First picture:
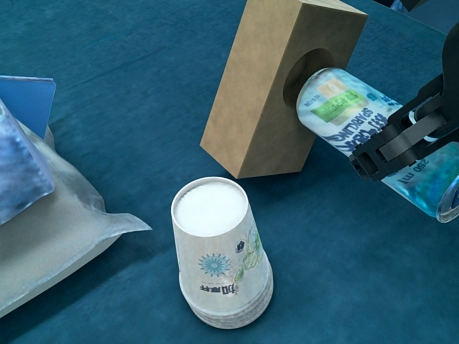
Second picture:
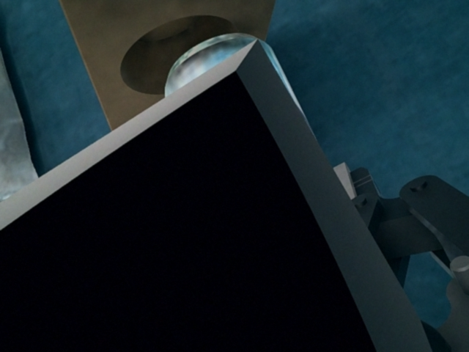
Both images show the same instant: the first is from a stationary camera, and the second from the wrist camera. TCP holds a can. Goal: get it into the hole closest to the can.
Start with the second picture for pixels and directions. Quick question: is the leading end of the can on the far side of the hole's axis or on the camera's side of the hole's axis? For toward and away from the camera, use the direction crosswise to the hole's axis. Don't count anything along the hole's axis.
far side

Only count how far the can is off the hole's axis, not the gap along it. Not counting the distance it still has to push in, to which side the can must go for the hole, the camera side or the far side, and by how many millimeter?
To the camera side, 15 mm.

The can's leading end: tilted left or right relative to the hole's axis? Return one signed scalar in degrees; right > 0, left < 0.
-1.3

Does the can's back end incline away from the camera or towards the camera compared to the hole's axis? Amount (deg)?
away, 0.8°

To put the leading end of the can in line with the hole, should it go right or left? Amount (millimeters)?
left, 13 mm
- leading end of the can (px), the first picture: (317, 93)
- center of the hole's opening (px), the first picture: (309, 80)
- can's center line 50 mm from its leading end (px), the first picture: (361, 123)
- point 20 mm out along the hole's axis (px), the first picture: (326, 91)
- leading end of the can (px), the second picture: (214, 66)
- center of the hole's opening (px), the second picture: (182, 59)
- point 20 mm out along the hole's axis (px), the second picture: (197, 97)
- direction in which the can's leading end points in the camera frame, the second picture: [-0.38, -0.89, 0.26]
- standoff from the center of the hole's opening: 1 mm
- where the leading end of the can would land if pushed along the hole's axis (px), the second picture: (214, 64)
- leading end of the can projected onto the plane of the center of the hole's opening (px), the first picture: (316, 93)
